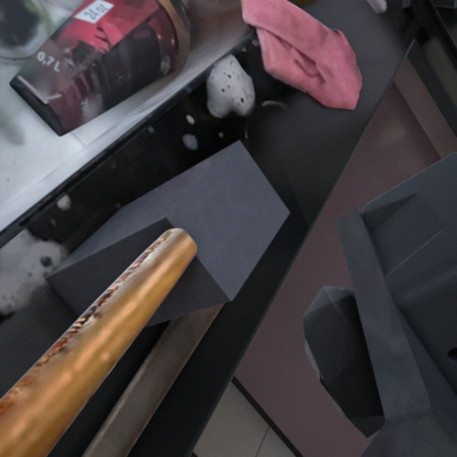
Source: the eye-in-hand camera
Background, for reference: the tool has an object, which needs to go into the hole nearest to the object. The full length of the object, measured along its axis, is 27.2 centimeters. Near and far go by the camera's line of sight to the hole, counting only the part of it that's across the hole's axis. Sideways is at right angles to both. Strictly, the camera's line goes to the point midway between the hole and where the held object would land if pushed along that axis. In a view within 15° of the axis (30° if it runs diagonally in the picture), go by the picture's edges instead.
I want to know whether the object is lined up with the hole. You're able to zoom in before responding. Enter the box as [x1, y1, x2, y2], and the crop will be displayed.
[70, 130, 280, 340]
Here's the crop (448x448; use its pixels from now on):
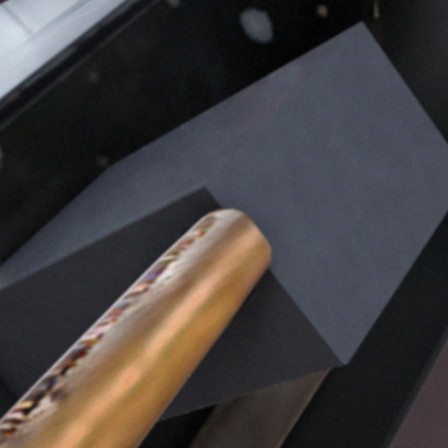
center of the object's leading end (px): x=241, y=234
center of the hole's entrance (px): x=214, y=267
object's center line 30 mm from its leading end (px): x=120, y=376
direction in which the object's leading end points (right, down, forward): [0.44, -0.57, 0.70]
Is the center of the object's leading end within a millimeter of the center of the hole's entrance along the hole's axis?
yes
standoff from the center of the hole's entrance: 0.2 mm
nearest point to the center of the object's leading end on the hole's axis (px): x=213, y=268
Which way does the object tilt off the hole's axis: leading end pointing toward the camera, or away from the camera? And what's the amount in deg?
toward, 1°
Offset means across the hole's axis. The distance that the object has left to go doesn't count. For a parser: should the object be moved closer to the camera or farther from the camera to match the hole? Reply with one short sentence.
It should be moved farther from the camera.
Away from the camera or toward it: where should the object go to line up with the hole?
Away from it
